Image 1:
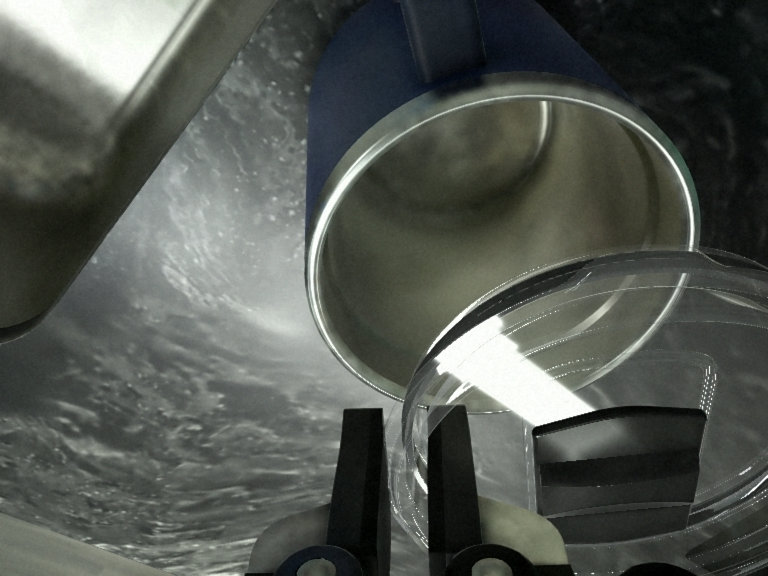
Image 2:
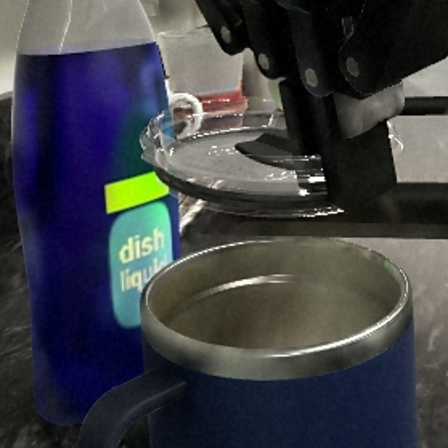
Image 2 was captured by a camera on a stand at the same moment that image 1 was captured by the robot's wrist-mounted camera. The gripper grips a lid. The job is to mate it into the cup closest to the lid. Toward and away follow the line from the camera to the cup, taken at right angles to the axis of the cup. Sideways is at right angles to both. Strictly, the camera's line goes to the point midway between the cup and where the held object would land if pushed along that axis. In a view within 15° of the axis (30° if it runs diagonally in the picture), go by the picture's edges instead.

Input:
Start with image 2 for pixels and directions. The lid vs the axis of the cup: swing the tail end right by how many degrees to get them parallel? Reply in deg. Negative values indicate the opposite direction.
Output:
-5
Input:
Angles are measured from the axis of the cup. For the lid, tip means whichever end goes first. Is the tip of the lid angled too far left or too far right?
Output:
Too far left
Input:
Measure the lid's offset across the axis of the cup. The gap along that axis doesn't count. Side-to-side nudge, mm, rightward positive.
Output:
-0.7 mm
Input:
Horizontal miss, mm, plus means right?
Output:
0.7 mm
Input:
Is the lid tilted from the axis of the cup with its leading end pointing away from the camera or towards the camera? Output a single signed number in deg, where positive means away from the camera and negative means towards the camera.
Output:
+2
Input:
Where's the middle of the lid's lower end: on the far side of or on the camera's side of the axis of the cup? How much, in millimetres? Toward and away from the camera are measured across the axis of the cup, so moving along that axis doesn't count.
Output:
far side, 17.4 mm
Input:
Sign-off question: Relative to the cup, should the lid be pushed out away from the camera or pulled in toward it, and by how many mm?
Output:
In toward the camera, 17.4 mm
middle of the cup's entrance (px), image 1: (503, 279)
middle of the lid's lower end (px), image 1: (607, 406)
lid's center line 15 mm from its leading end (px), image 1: (628, 470)
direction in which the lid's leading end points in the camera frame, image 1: [0.00, -0.63, 0.77]
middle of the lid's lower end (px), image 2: (271, 175)
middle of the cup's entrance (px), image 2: (275, 283)
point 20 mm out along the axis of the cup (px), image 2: (272, 225)
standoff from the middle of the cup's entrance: 32.1 mm
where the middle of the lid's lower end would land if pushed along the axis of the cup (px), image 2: (276, 262)
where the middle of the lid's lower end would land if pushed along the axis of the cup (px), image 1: (561, 307)
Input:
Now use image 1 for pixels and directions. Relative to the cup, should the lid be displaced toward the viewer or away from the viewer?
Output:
Toward the viewer
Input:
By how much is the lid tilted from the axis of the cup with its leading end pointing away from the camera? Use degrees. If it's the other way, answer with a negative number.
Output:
-1
